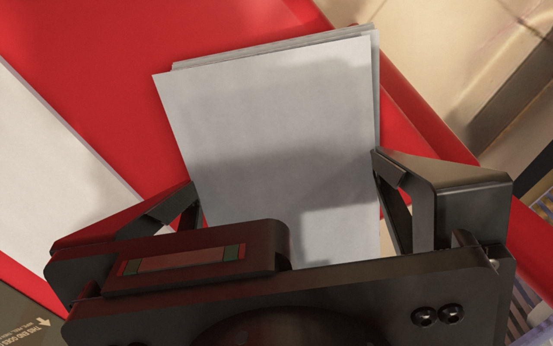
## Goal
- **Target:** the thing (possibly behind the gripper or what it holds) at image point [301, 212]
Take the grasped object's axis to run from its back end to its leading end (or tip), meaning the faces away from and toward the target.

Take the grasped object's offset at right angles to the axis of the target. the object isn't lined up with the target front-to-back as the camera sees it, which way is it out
back, away from the camera

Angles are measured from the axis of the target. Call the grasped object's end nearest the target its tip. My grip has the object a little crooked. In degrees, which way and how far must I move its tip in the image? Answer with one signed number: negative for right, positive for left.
6°

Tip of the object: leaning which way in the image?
Right

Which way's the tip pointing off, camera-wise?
Away from the camera.

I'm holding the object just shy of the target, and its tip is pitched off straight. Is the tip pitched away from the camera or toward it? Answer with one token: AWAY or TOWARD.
AWAY

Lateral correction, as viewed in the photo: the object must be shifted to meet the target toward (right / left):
Right

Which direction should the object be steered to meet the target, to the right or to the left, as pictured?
It should be steered to the right.
